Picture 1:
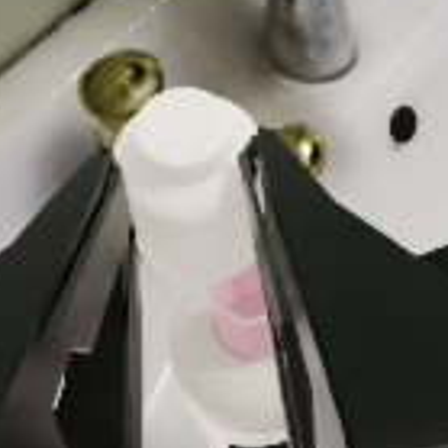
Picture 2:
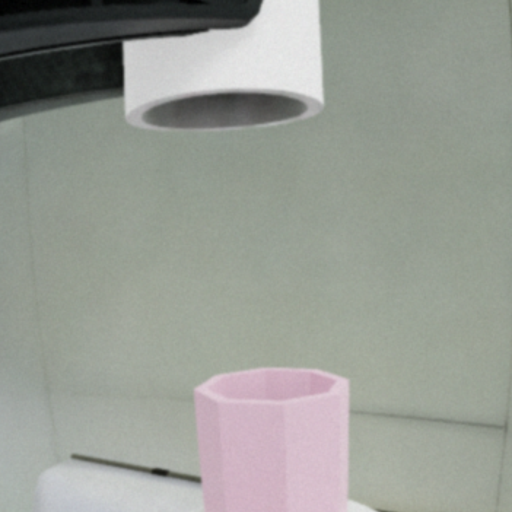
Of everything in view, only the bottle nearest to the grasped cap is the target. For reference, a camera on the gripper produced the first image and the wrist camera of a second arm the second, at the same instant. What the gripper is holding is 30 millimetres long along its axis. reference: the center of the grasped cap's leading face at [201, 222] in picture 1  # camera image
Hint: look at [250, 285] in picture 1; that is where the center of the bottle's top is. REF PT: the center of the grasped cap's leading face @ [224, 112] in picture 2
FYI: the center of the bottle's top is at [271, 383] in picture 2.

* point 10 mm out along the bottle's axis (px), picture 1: [246, 264]
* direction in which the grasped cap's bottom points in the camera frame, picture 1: [0.13, 0.63, 0.77]
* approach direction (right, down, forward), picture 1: [0.14, 0.64, 0.76]
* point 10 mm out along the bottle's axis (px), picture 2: [268, 299]
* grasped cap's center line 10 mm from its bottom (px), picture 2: [221, 39]
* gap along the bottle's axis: 33.5 mm
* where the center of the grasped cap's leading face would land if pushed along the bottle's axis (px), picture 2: [236, 375]
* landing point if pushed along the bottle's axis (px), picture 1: [221, 300]
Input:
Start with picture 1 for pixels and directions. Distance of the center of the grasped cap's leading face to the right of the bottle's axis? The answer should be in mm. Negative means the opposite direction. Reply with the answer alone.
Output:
-6.5
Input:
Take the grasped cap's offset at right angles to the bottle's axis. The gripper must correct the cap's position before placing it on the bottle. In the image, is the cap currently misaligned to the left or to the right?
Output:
To the left
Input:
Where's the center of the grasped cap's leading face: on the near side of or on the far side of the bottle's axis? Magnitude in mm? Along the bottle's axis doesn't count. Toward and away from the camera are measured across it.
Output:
2.1 mm to the near side
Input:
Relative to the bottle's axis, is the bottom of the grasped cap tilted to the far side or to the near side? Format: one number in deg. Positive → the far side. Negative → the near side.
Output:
0.9
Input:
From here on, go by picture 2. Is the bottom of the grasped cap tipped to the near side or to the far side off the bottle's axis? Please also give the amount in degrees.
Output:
0.8° to the far side
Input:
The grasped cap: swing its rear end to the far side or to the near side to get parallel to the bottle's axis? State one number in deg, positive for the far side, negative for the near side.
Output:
0.8
